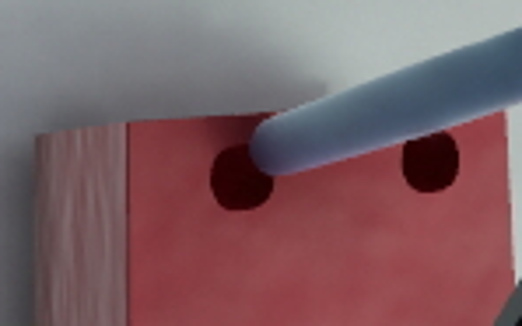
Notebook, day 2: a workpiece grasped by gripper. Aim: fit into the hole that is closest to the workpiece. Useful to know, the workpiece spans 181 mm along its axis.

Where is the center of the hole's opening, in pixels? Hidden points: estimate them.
[242, 177]

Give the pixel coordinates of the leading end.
[278, 146]

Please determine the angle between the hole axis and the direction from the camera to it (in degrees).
16.9

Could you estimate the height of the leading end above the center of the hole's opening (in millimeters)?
4

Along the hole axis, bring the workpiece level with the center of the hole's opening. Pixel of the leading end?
[268, 147]

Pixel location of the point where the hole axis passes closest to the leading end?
[252, 176]

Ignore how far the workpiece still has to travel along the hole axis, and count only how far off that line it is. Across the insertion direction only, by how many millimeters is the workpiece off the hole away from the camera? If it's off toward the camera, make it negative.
+3 mm

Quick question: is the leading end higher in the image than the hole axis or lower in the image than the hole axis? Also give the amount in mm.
4 mm higher

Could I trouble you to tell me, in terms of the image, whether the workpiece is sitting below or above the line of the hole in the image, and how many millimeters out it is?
Above, 4 mm

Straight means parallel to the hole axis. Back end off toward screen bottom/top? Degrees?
Toward screen top, 3.5°

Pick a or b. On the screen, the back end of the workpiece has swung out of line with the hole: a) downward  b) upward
b

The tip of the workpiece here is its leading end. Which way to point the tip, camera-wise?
Toward the camera.

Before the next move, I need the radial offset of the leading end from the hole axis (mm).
5
